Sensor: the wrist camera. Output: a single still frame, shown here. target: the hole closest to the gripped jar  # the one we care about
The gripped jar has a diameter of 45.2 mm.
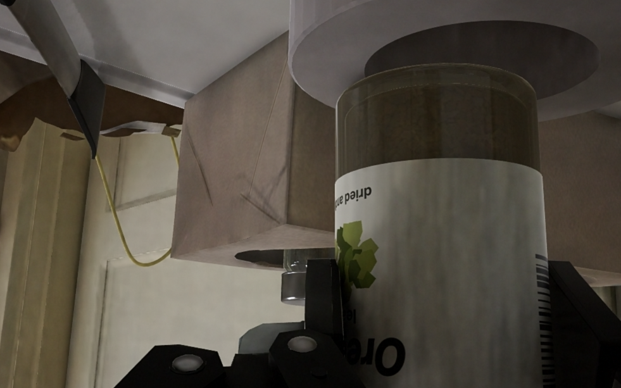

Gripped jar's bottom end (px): (433,96)
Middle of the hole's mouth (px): (478,71)
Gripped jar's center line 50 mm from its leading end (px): (440,317)
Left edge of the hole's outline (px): (365,76)
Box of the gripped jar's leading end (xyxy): [337, 59, 533, 125]
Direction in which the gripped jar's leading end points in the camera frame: [0.01, -0.98, 0.21]
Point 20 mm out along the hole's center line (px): (480,161)
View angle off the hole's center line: 68.2 degrees
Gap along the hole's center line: 2 mm
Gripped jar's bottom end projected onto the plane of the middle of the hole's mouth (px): (433,90)
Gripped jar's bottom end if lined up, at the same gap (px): (478,77)

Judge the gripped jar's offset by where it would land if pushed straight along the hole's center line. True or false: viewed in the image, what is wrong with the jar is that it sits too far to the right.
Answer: False

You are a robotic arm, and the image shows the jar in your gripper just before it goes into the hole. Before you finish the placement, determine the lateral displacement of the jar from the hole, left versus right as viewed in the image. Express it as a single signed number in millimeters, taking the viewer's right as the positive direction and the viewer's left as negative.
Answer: -10 mm

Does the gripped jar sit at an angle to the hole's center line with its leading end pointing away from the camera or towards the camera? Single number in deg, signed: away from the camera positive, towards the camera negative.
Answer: -0.6

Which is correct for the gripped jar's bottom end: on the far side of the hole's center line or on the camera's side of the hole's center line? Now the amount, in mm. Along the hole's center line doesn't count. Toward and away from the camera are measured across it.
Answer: Far side, 10 mm

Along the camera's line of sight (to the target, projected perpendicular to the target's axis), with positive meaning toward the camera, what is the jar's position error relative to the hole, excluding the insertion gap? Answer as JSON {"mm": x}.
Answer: {"mm": -10}

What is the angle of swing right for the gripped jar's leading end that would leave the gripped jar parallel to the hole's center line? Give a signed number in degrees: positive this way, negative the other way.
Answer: 1.3

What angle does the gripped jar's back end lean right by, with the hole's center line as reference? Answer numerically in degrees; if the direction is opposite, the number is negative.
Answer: 1.3
